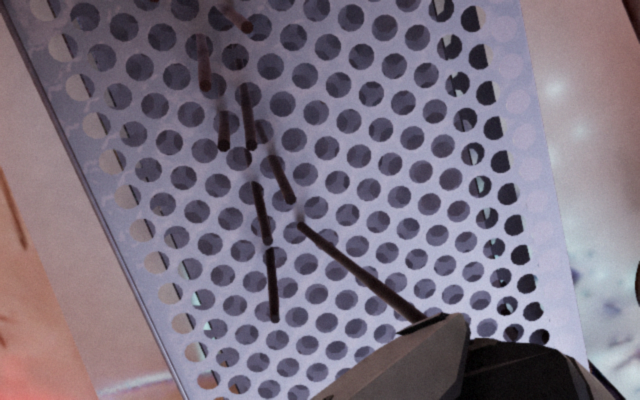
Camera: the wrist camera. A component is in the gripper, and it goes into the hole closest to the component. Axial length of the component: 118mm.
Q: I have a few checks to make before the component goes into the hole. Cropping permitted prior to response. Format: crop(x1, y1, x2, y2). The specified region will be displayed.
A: crop(240, 160, 360, 280)
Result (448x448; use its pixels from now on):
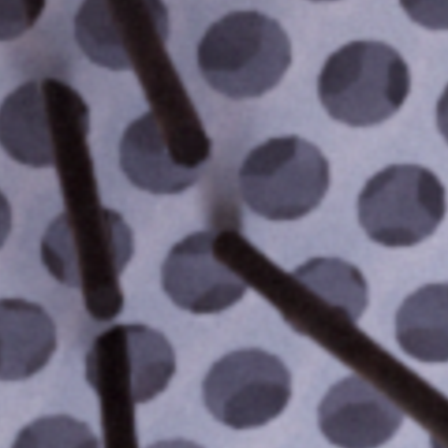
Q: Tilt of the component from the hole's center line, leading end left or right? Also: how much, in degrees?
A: 9 deg left
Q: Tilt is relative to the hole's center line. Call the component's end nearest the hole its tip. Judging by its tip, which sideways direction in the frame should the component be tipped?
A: Right
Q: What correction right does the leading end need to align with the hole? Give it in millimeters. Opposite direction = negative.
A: -2.5
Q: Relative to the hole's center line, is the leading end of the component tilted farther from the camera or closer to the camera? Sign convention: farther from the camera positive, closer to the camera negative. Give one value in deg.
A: +9
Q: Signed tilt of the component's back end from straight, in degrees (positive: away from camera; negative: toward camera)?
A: -9°
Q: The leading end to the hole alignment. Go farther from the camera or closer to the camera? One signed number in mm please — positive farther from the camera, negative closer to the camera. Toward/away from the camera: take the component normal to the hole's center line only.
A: +1.9
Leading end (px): [229, 248]
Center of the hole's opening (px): [206, 272]
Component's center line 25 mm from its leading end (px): [304, 308]
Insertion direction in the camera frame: [-0.16, -0.35, 0.92]
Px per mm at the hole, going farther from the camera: 10.5
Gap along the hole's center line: 0.9 mm
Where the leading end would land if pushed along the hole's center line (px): [227, 244]
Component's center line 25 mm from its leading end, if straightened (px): [272, 371]
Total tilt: 13 deg
